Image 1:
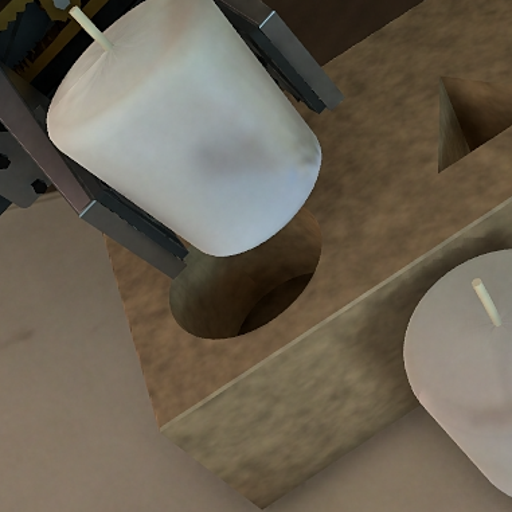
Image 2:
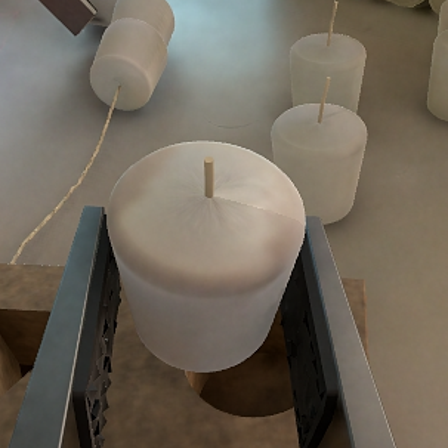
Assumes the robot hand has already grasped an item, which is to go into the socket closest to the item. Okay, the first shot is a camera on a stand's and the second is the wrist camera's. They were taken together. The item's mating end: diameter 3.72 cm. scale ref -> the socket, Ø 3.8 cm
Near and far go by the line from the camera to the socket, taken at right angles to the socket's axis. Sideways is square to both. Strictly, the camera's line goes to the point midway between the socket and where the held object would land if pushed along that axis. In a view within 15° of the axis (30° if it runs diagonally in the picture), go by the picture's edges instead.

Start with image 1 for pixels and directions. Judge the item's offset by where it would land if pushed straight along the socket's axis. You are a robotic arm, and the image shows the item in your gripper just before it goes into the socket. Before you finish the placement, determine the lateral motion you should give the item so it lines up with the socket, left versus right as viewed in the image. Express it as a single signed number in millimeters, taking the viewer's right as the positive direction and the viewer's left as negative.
-12.1 mm
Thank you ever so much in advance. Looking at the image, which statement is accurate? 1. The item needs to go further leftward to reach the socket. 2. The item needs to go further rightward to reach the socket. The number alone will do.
1
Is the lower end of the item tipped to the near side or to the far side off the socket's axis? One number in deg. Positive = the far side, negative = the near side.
-7
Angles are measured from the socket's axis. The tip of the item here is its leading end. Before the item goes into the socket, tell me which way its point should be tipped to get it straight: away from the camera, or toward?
Away
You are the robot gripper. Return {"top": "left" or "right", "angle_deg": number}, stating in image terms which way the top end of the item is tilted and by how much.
{"top": "left", "angle_deg": 8}
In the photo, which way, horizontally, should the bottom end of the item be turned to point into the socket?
Left
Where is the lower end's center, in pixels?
(259, 193)
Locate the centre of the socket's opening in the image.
(243, 265)
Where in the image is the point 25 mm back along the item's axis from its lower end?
(176, 113)
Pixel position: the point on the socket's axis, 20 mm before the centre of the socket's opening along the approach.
(196, 208)
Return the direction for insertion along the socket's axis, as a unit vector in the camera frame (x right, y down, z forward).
[0.36, 0.60, 0.72]
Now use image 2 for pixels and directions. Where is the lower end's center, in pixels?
(203, 312)
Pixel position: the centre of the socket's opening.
(255, 350)
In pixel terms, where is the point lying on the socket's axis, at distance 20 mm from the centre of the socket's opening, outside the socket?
(251, 302)
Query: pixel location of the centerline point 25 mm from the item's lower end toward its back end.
(206, 250)
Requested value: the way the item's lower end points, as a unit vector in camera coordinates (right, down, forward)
[-0.12, 0.60, 0.79]
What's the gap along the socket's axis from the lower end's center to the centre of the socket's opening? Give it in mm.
14.8 mm
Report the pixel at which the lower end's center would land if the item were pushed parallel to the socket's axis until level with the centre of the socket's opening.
(210, 346)
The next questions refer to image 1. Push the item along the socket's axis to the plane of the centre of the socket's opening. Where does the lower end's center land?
(290, 236)
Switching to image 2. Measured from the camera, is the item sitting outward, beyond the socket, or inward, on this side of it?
Outward
